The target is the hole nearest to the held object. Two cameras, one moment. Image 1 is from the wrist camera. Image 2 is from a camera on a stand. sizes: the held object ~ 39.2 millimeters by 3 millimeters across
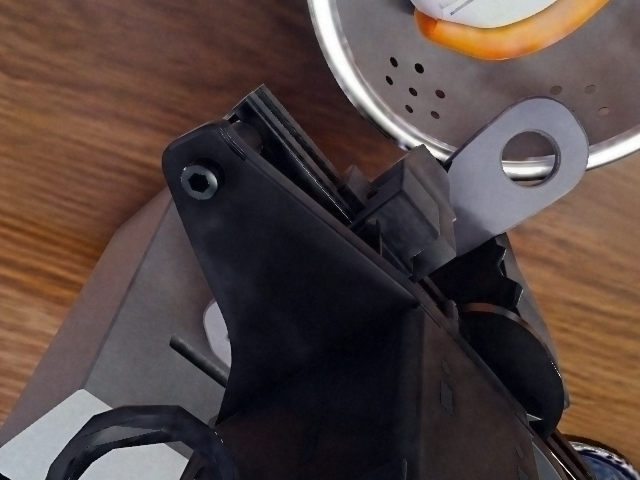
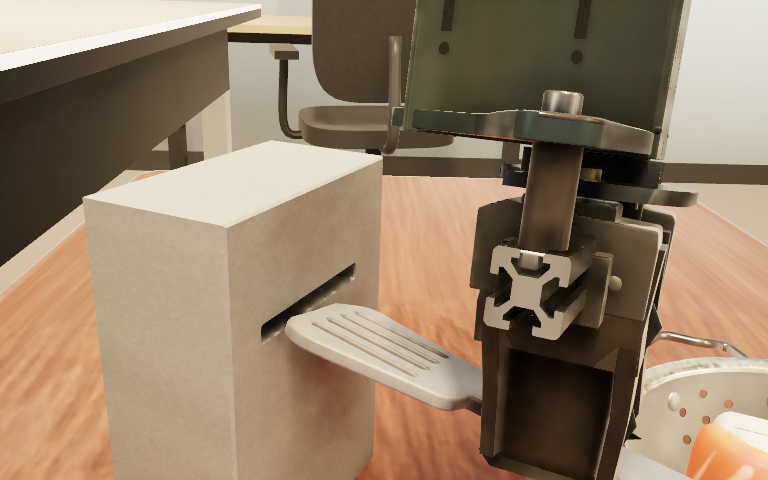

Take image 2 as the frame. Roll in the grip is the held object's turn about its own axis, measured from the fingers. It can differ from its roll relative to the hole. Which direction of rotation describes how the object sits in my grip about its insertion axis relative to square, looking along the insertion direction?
Clockwise
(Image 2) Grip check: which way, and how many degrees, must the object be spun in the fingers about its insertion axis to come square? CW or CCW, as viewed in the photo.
CCW 5°
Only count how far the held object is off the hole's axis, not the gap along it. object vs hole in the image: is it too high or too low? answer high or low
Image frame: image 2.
low
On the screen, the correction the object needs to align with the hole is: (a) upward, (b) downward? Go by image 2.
(a) upward
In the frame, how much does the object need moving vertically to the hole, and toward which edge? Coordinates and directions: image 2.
2.8 mm, toward the top edge
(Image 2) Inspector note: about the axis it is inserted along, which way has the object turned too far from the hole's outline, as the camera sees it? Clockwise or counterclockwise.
clockwise
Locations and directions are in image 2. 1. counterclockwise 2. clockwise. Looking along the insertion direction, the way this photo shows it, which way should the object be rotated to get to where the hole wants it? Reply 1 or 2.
1
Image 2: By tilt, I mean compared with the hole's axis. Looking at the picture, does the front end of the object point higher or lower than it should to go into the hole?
higher
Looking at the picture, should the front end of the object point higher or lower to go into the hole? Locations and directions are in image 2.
lower
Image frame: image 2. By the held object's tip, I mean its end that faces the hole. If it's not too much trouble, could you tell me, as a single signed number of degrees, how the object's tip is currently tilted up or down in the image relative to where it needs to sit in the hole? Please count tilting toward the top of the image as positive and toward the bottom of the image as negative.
+12°
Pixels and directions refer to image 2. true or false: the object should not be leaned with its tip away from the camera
false
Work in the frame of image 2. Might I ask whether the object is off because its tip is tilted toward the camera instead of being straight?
Yes
